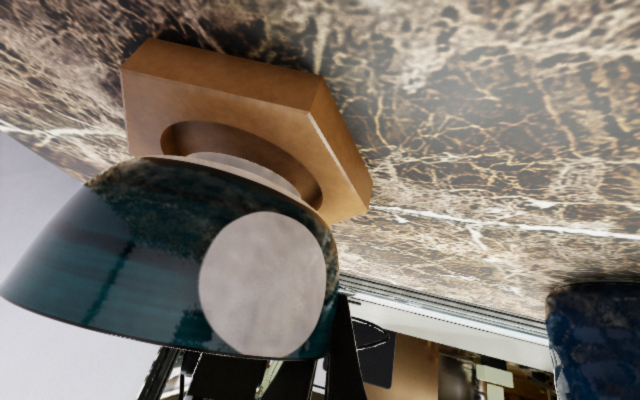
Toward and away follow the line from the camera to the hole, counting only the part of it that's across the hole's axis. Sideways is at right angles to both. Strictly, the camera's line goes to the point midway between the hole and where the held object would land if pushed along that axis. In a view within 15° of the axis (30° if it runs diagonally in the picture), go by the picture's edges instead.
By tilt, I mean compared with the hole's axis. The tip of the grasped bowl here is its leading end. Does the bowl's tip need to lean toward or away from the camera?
It needs to lean away from the camera.

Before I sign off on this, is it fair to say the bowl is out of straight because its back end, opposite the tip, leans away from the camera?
Yes

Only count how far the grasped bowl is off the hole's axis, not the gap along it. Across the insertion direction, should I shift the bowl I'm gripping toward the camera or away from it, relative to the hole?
I should shift it away from the camera.

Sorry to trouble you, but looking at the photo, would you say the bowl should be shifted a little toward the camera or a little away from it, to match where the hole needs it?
away

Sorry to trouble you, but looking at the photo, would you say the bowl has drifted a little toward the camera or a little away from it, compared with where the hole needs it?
toward

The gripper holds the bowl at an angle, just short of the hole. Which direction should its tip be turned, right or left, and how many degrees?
Right, 3.4 degrees

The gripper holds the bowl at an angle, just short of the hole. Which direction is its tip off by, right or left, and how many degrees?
Left, 3.4 degrees

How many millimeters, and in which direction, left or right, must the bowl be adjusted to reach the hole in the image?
0.8 mm, left

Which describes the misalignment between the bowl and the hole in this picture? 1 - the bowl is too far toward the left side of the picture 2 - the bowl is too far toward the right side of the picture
2
